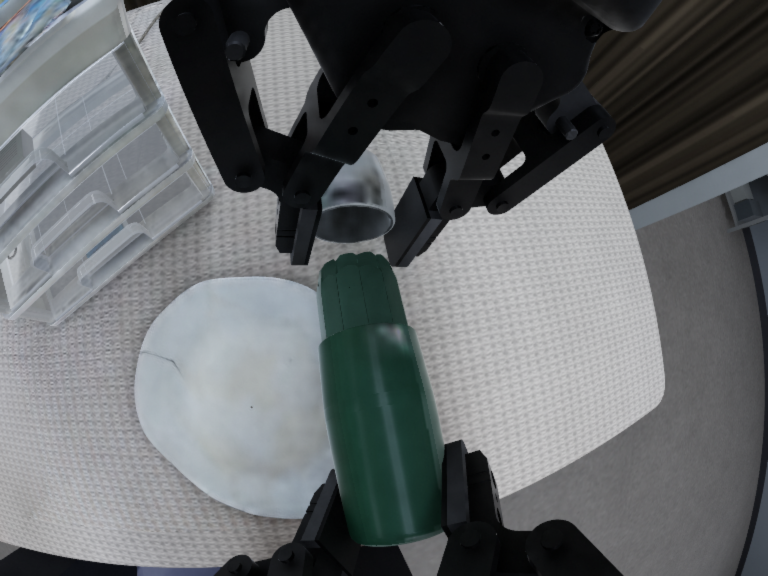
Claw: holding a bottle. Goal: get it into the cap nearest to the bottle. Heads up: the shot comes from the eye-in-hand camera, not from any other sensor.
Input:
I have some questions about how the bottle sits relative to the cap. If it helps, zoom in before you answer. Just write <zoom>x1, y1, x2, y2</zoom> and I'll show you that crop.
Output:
<zoom>200, 90, 650, 540</zoom>
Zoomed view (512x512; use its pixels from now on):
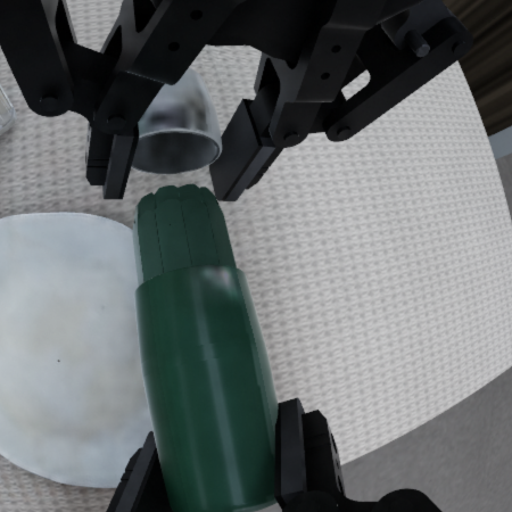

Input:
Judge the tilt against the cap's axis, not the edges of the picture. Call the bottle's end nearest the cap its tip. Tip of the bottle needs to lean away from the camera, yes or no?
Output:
No

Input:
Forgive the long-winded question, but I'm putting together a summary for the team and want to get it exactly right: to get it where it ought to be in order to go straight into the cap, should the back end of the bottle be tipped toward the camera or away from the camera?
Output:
Away

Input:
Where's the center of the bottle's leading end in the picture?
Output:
[175, 206]

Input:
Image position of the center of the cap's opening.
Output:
[171, 154]

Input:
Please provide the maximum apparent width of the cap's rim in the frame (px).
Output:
91

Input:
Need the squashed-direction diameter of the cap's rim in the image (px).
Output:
40

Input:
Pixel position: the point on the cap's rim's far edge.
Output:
[172, 172]

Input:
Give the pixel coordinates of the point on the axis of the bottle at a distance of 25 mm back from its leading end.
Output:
[187, 270]

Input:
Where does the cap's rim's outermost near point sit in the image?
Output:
[170, 132]

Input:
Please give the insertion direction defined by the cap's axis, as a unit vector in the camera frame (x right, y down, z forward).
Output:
[-0.09, -0.96, 0.27]

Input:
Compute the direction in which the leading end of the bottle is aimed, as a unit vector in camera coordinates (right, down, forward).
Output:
[-0.19, -0.86, 0.47]

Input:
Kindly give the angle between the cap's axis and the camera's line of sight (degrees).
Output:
64

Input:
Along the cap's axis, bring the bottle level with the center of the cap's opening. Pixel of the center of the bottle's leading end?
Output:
[172, 154]

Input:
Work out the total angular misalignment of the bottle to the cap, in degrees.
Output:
14
